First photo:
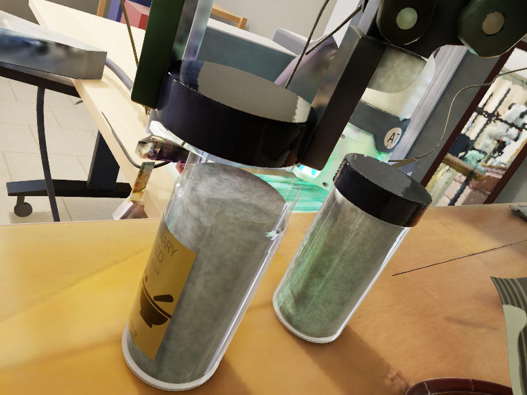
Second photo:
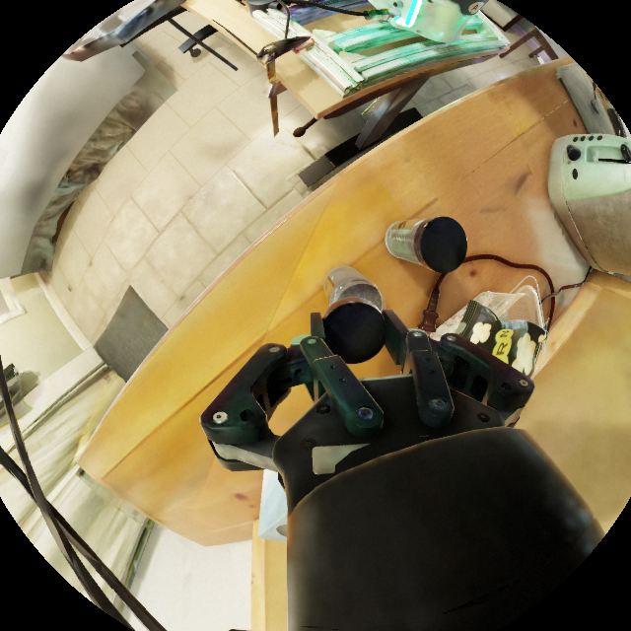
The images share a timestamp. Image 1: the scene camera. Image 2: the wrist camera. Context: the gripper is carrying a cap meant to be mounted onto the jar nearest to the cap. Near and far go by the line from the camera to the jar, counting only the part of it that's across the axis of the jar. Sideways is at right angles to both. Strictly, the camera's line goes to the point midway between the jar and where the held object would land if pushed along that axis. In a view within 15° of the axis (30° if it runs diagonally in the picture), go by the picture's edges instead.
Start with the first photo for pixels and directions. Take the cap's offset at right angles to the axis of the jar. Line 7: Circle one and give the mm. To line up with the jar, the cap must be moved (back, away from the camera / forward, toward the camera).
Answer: Back, away from the camera, 8.9 mm

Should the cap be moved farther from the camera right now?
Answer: Yes

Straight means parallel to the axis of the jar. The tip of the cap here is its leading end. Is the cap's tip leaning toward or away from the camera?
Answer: It's leaning away from the camera.

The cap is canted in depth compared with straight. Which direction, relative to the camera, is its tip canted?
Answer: Away from the camera

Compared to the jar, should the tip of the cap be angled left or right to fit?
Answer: Left.

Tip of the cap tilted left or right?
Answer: Right

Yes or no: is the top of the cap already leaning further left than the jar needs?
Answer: yes

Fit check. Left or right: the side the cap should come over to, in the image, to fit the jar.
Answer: Right

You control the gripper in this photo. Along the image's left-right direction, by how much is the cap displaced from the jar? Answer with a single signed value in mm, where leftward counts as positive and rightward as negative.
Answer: +8.8 mm
